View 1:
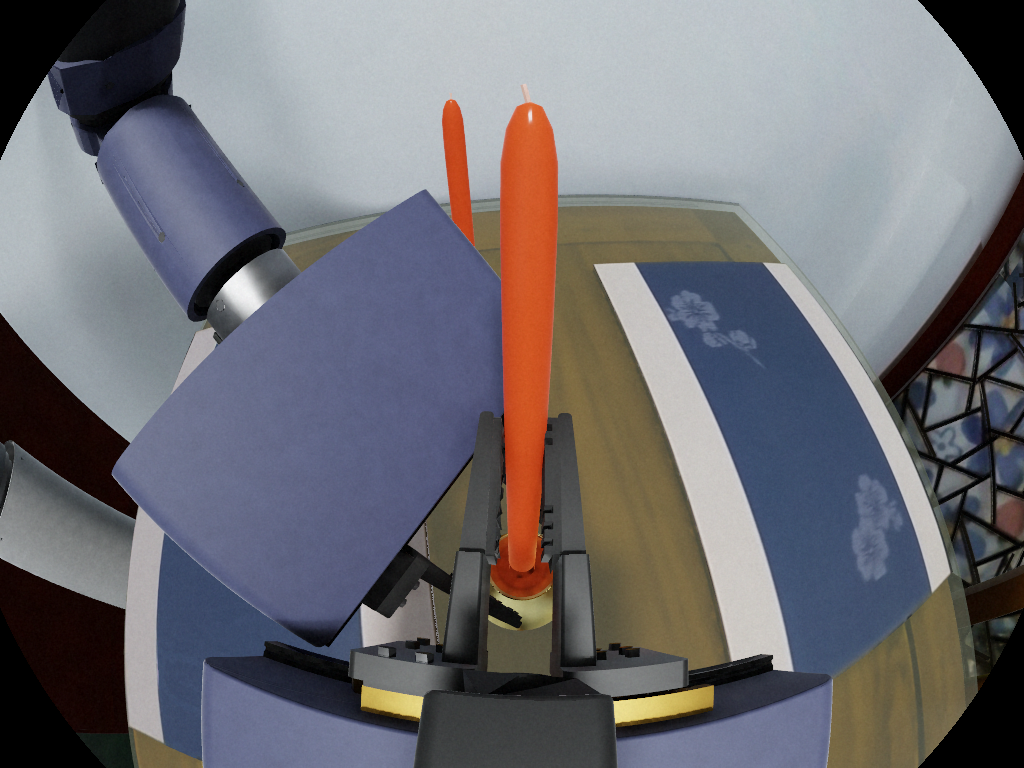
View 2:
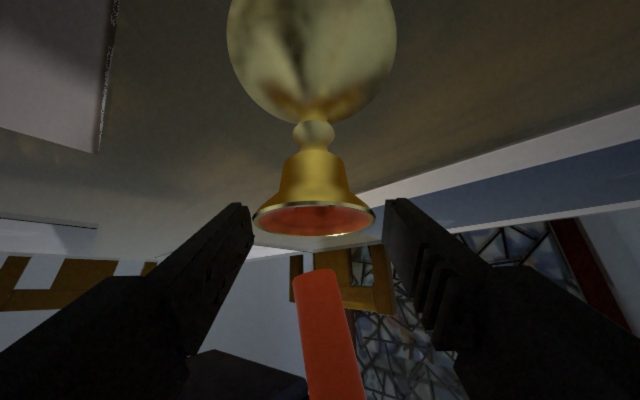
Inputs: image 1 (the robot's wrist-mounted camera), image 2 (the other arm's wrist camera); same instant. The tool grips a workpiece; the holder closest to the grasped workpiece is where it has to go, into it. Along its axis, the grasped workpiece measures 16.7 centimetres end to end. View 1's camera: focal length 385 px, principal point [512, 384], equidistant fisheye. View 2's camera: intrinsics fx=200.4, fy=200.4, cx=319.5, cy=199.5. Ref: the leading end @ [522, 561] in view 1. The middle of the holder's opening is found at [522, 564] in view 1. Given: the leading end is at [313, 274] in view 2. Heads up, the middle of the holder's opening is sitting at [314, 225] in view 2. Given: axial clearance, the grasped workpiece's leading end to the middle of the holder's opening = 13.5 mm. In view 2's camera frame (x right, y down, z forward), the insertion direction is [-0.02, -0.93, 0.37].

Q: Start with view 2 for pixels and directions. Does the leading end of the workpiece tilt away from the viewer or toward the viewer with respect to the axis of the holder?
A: Away
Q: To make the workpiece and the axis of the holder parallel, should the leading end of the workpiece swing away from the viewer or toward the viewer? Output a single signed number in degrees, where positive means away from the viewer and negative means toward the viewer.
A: -8
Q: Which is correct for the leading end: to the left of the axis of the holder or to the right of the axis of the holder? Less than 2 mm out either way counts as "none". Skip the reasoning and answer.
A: none
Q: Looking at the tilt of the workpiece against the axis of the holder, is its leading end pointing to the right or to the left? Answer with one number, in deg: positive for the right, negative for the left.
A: -11
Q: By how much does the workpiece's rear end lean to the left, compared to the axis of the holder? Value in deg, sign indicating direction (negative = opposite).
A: -11
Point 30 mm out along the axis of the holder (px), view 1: [523, 553]
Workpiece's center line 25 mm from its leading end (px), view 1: [522, 536]
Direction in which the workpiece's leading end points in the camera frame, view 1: [0.01, 0.76, 0.65]
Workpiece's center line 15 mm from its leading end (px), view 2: [326, 340]
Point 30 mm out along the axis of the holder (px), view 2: [316, 348]
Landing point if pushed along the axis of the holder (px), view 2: [312, 225]
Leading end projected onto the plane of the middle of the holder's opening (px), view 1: [521, 565]
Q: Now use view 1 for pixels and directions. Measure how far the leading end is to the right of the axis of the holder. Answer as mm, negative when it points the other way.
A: -0.3
